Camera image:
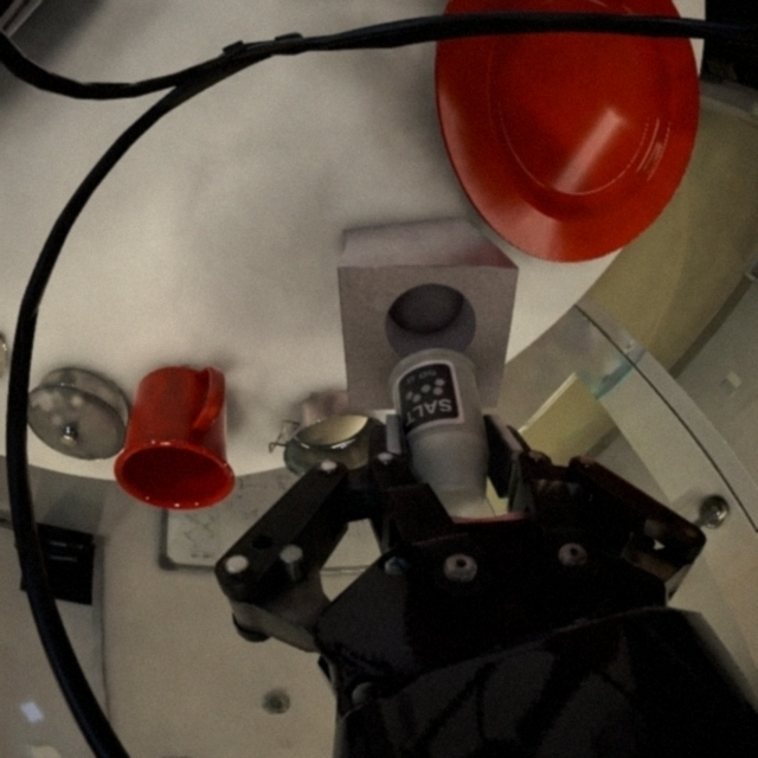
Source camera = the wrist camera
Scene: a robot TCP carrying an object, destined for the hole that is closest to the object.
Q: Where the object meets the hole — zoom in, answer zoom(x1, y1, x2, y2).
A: zoom(260, 160, 670, 570)
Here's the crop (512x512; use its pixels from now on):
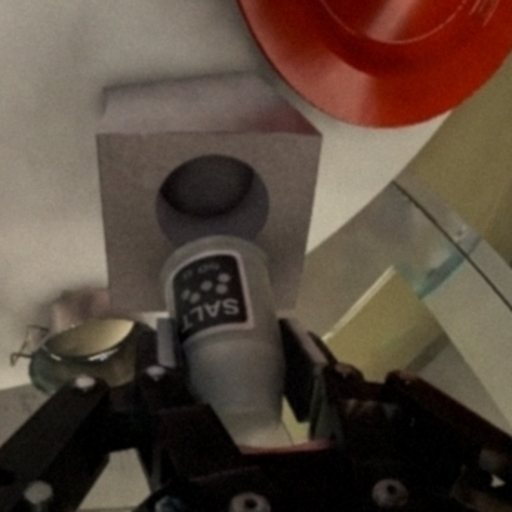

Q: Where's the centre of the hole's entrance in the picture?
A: [212, 208]

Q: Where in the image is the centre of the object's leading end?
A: [215, 278]

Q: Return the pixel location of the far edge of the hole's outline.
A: [221, 256]

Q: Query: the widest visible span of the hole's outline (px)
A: 114

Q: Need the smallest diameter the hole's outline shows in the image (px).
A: 102

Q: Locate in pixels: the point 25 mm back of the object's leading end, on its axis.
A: [223, 323]

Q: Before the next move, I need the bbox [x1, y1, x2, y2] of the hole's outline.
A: [155, 154, 269, 257]

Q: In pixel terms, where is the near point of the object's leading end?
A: [207, 234]

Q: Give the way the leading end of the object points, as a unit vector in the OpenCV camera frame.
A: [-0.01, -0.67, 0.74]

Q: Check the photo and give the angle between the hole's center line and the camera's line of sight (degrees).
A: 27

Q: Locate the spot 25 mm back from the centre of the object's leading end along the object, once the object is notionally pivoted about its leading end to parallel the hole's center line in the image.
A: [222, 317]

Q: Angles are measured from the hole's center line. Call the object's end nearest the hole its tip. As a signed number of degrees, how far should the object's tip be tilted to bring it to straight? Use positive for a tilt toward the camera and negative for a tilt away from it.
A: -8°

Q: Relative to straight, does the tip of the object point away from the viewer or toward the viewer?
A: toward

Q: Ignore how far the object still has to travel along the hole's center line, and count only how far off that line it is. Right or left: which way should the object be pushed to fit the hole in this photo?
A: It should be pushed to the right.

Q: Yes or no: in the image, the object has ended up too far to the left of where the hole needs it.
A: Yes

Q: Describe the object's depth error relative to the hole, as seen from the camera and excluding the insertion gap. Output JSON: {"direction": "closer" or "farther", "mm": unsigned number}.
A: {"direction": "farther", "mm": 22.7}

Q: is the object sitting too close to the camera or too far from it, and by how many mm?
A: too far from the camera, 22.7 mm
